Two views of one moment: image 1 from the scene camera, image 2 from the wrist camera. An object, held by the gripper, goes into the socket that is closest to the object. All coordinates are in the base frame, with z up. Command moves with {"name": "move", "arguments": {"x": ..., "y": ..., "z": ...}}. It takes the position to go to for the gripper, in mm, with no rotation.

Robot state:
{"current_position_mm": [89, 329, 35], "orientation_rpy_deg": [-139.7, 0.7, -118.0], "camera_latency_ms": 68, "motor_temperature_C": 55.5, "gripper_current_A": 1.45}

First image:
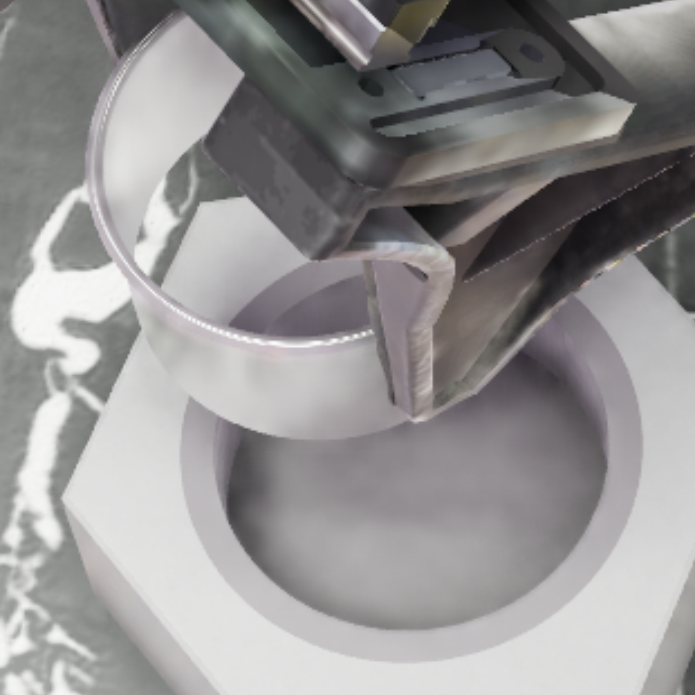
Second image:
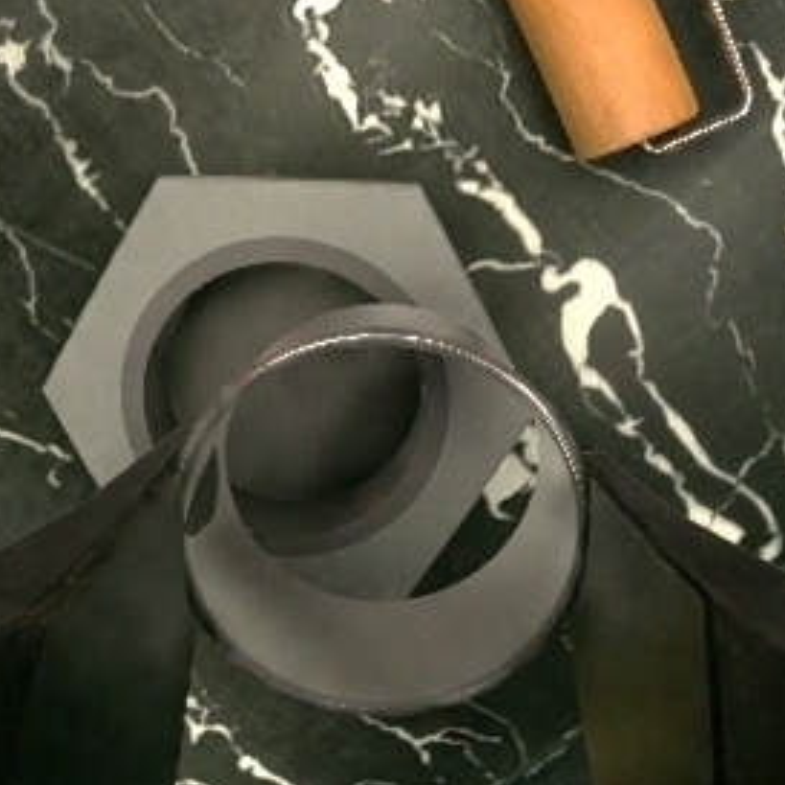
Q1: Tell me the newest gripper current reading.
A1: 1.45 A

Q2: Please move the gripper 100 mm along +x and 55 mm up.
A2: {"name": "move", "arguments": {"x": 189, "y": 329, "z": 90}}
